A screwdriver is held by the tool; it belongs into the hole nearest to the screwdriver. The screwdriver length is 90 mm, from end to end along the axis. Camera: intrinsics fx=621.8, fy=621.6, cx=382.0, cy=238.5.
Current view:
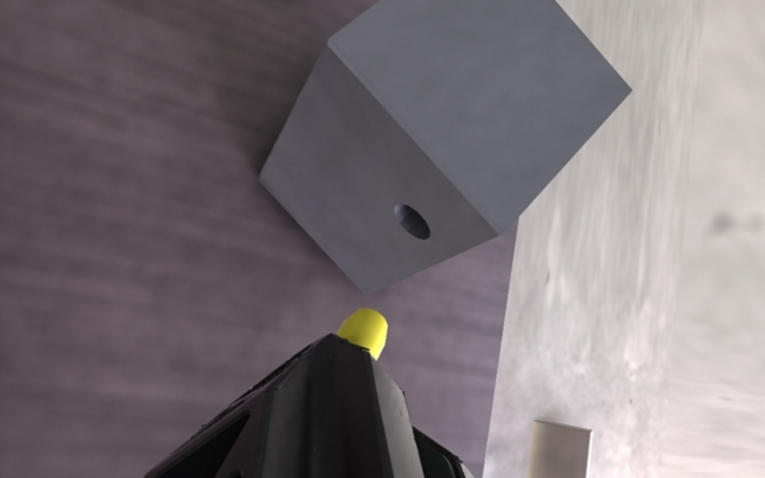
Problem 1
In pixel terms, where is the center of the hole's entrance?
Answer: (412, 221)
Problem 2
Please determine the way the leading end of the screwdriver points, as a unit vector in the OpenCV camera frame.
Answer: [0.36, -0.54, 0.76]
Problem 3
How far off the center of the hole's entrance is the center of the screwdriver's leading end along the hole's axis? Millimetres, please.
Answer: 20.9 mm
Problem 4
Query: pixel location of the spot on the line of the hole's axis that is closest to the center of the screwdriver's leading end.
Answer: (339, 293)
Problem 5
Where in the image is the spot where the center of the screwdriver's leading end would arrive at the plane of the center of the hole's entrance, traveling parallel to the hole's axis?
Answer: (441, 248)
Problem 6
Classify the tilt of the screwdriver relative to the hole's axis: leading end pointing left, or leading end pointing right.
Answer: Left
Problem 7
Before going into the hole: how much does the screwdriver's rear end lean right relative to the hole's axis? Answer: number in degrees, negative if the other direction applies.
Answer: 9
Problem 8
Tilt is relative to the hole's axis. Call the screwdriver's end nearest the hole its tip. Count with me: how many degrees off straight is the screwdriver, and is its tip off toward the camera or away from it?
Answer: 26 degrees, away from the camera.
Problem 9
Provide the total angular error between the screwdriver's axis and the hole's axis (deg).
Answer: 27
